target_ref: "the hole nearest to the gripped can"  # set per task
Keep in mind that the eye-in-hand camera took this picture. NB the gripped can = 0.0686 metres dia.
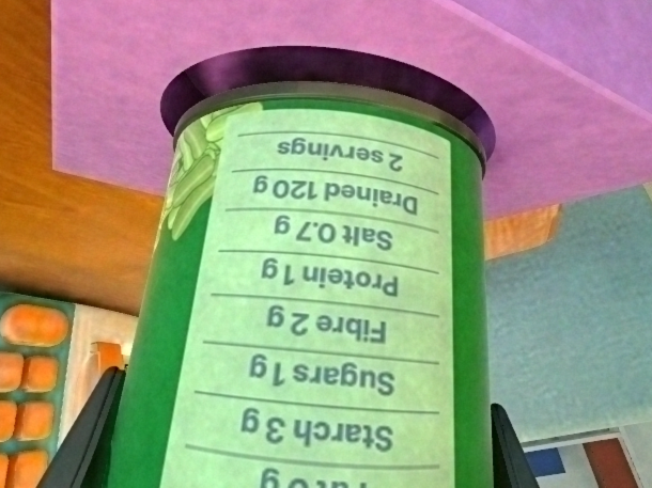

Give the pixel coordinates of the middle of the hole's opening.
(325,146)
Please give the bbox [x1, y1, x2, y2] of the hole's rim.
[160, 46, 495, 199]
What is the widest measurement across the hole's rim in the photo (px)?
337 px
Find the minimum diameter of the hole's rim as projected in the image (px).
149 px
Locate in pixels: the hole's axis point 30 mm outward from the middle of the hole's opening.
(309,283)
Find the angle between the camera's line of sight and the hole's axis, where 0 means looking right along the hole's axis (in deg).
65°
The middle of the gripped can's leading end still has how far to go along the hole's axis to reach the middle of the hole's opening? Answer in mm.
1.8 mm
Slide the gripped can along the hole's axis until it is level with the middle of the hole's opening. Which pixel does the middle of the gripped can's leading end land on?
(329,156)
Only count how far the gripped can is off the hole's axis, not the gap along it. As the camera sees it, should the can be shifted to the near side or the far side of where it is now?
the near side
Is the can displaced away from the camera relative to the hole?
Yes
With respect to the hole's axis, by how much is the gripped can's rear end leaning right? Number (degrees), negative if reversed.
1
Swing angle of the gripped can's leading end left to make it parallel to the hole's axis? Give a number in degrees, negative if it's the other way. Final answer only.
-1
